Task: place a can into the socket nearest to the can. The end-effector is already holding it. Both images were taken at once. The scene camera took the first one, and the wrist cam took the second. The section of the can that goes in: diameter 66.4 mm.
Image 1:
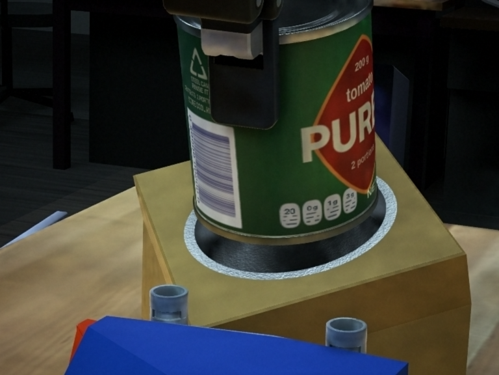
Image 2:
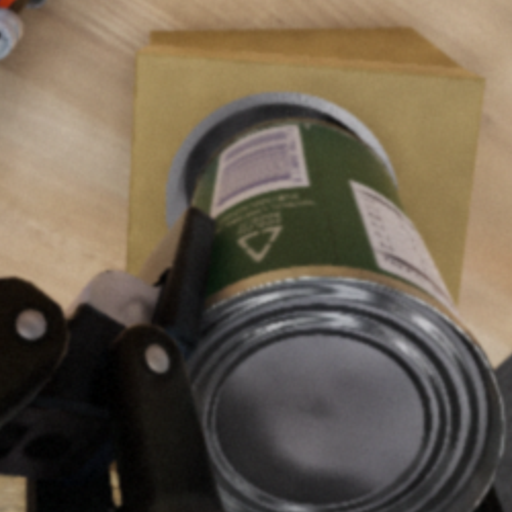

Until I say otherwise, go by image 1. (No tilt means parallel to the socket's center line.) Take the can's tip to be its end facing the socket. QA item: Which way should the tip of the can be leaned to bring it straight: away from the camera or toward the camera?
The tip should be leaned 3.1° away from the camera.

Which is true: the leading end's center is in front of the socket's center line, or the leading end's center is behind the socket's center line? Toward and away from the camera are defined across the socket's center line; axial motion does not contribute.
Behind

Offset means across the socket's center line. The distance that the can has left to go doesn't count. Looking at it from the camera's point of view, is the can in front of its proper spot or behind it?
behind

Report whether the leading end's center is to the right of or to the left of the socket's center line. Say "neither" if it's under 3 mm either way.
neither

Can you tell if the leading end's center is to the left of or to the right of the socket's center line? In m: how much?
0.000 m

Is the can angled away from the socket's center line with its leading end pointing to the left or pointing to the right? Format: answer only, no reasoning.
Left

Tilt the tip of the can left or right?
Right
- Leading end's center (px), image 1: [285, 199]
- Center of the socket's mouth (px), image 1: [289, 216]
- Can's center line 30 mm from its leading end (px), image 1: [280, 123]
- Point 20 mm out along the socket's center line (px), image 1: [281, 168]
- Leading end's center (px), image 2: [294, 215]
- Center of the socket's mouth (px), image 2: [280, 206]
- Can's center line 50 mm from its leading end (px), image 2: [307, 332]
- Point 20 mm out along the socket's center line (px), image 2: [281, 235]
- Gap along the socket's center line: 0.005 m
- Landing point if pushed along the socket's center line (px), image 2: [293, 209]
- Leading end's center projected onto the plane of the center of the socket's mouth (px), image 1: [287, 210]

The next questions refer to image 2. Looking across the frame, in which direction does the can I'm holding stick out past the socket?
To the right.

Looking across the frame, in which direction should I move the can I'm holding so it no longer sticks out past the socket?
To the left.
